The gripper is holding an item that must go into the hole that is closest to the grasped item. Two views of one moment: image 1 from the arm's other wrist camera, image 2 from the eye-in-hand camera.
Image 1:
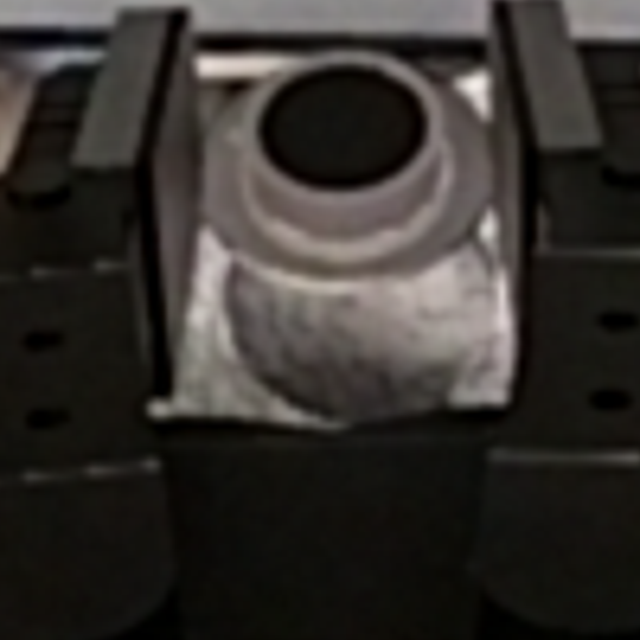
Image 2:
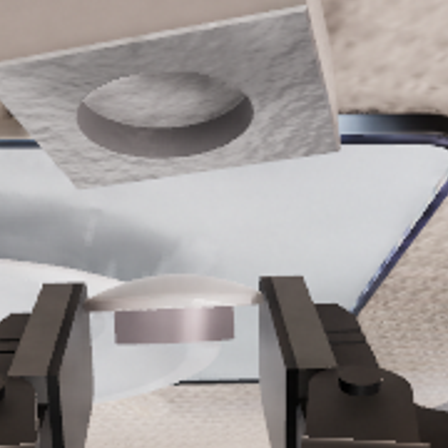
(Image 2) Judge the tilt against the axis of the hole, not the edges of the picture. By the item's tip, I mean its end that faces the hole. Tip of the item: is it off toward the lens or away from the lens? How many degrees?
Toward the lens, 17°

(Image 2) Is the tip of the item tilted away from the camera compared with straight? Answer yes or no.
no

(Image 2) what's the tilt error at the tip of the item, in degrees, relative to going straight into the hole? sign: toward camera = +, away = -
+17°
